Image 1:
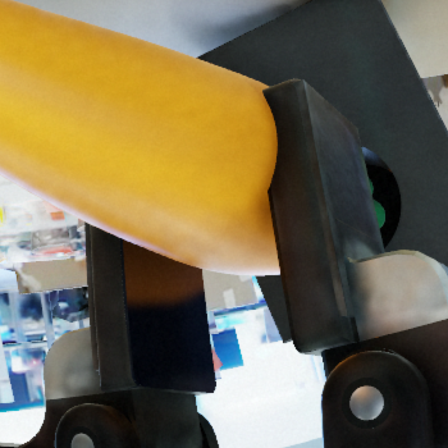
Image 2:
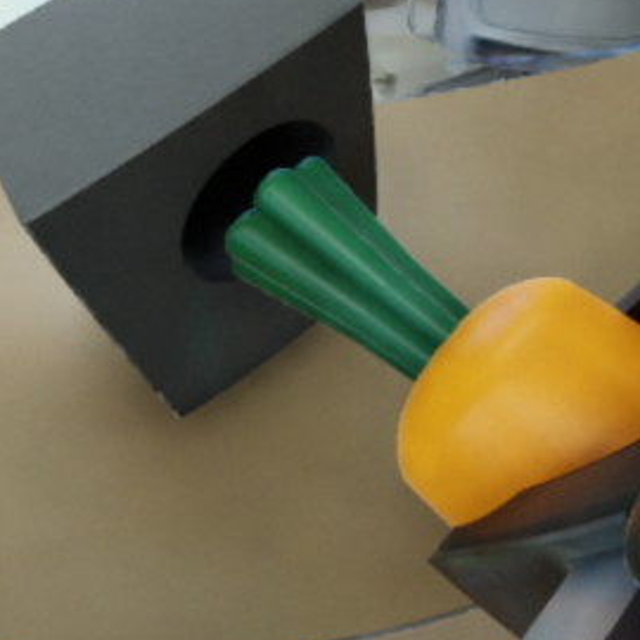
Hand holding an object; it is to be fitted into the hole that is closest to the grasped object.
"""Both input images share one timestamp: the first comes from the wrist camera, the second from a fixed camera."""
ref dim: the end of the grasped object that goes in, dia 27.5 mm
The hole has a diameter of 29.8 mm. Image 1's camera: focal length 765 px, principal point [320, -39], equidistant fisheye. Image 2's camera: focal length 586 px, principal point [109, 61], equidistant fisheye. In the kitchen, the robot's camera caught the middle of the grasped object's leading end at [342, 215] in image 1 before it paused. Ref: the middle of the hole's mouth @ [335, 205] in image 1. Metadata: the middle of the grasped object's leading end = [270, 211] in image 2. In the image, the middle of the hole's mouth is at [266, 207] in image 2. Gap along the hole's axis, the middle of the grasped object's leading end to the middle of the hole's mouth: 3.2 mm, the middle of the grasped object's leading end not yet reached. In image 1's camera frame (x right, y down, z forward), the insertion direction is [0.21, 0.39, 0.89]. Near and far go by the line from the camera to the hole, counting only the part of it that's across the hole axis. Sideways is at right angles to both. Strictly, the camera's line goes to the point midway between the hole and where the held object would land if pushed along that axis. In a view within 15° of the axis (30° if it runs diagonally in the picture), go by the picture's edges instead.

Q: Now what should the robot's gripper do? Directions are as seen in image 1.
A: Tilt the object's rear end 7.4° right, pivoting on its leading end. Move the object 2.3 mm left and 2.5 mm up in the image. Then slide it straight in.
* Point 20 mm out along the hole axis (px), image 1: [315, 196]
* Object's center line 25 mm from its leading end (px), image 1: [301, 201]
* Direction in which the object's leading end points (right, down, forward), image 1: [0.34, 0.41, 0.85]
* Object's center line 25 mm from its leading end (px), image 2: [405, 318]
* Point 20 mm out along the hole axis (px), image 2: [355, 291]
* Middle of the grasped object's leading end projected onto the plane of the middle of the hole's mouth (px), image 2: [256, 198]
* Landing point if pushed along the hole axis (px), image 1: [345, 216]
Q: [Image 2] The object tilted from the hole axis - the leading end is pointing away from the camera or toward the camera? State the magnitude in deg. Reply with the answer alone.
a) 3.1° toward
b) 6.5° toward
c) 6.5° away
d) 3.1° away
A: b
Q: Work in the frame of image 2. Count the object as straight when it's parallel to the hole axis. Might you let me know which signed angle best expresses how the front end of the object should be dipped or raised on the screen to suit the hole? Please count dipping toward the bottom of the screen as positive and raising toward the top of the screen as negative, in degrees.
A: -4.1°
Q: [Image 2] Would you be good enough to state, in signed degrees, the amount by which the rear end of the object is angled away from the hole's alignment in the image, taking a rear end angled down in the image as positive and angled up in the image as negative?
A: -4.1°
